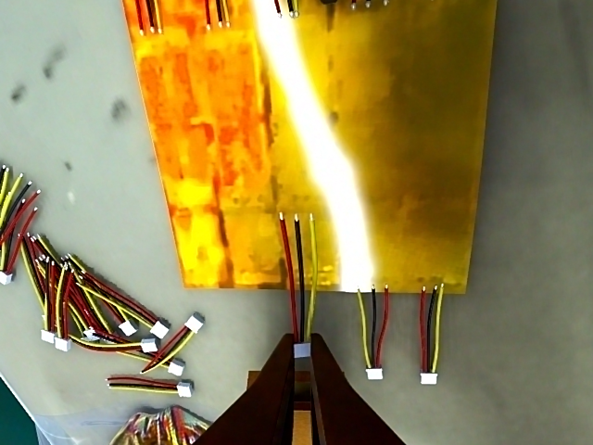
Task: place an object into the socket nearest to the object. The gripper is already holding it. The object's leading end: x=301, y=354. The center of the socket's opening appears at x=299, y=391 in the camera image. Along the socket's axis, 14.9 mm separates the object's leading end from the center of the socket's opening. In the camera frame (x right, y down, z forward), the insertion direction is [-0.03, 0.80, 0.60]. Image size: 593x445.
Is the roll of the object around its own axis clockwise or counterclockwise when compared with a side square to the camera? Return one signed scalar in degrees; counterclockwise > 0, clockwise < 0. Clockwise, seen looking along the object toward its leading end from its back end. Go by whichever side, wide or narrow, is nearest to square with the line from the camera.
+9

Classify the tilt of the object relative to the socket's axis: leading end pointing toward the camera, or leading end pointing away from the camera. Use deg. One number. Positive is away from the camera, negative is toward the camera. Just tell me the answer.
-9

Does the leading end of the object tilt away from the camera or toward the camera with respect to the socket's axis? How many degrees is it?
Toward, 9°

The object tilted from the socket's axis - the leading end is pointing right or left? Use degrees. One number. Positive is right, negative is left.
+2

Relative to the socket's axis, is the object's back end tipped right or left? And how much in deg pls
Left, 2°

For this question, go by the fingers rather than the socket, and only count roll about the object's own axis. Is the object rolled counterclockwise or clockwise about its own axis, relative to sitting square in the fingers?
Counterclockwise

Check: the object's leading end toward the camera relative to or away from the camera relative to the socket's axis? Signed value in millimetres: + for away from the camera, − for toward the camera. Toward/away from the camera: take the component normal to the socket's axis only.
+4.8

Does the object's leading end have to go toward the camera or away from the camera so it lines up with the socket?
Toward

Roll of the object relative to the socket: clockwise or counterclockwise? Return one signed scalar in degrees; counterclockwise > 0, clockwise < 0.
+7

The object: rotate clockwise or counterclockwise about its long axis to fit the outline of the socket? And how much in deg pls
Clockwise, 7°
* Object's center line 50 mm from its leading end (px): x=305, y=218
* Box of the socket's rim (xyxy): [283, 382, 315, 401]
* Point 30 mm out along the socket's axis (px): x=302, y=340
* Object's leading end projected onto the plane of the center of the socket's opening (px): x=300, y=378
